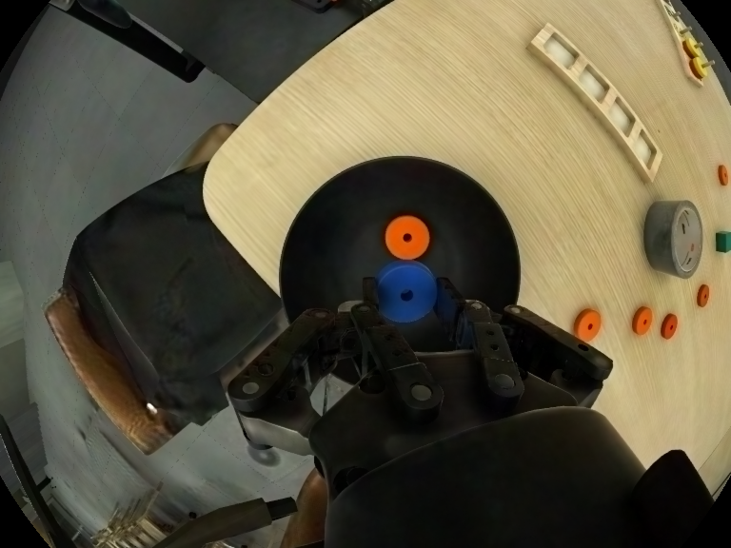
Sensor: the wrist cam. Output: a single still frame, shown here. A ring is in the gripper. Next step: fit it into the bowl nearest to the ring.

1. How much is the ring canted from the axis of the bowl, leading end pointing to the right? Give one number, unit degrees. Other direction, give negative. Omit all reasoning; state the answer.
-5

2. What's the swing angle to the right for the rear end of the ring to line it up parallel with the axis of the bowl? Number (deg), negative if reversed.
-5

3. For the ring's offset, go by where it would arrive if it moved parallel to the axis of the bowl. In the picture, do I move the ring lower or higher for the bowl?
Move it lower in the picture.

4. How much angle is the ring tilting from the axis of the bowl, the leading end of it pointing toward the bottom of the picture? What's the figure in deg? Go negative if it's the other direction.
-12

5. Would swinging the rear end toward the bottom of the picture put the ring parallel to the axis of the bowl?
No

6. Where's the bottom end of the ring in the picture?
(404, 287)

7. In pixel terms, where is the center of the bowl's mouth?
(403, 284)

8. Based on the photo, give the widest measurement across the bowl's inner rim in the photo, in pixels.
238 px

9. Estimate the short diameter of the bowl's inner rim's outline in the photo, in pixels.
231 px

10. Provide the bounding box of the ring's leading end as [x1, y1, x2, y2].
[373, 258, 433, 314]

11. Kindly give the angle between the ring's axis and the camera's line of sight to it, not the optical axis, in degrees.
27°

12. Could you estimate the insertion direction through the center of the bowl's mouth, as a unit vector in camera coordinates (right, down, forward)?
[0.05, -0.17, 0.98]

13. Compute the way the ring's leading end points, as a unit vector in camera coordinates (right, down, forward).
[-0.04, -0.37, 0.93]

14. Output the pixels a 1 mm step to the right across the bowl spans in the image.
1.5

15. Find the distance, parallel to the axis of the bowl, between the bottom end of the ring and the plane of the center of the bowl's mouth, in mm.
Hard to tell when looking along the axis: roughly 6 to 26 mm. A side view would settle it.

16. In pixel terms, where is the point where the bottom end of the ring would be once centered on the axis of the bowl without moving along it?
(405, 290)

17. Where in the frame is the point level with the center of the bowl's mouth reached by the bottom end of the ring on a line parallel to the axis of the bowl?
(402, 282)

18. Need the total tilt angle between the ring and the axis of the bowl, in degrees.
13°
